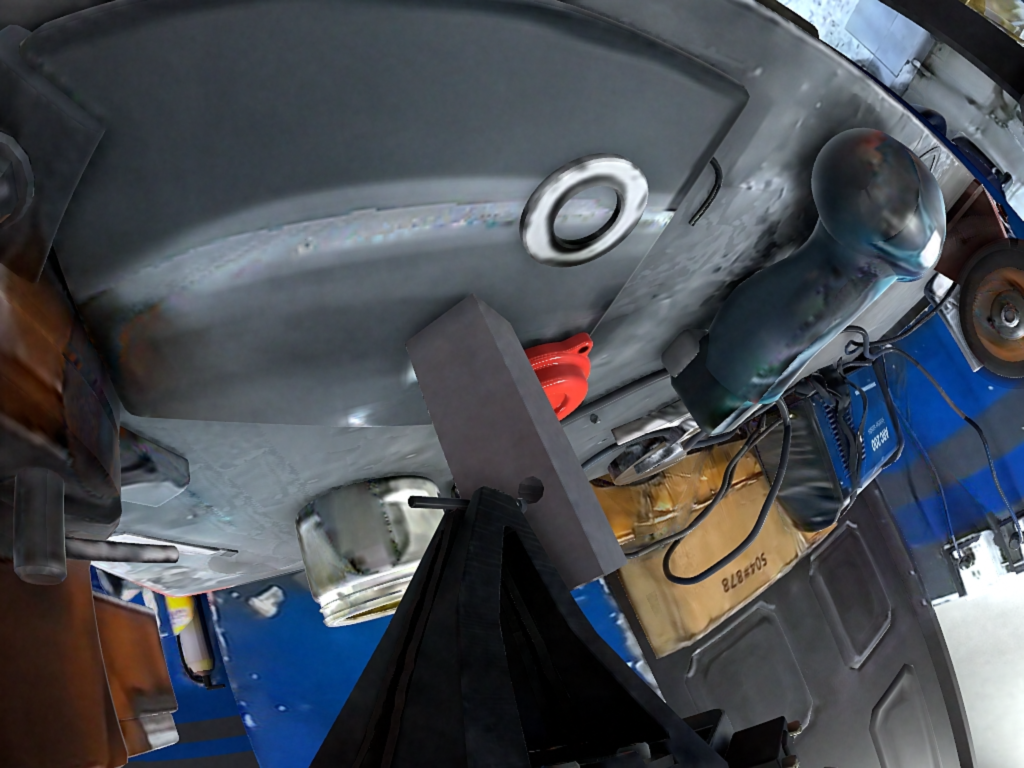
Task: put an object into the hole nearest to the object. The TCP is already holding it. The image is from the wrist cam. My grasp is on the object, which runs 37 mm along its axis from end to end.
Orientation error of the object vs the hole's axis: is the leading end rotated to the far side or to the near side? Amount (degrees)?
near side, 12°
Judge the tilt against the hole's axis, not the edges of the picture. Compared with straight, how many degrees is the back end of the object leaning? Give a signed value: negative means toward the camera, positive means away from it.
+12°
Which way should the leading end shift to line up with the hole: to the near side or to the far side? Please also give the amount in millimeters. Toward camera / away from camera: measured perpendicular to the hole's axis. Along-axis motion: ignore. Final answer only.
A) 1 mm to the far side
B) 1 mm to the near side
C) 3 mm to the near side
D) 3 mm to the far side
B
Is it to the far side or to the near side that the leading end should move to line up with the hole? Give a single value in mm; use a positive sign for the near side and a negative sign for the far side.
1
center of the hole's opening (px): [530, 490]
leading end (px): [521, 506]
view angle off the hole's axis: 24°
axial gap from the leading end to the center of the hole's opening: 2 mm
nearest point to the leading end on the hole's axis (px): [527, 489]
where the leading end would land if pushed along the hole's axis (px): [525, 506]
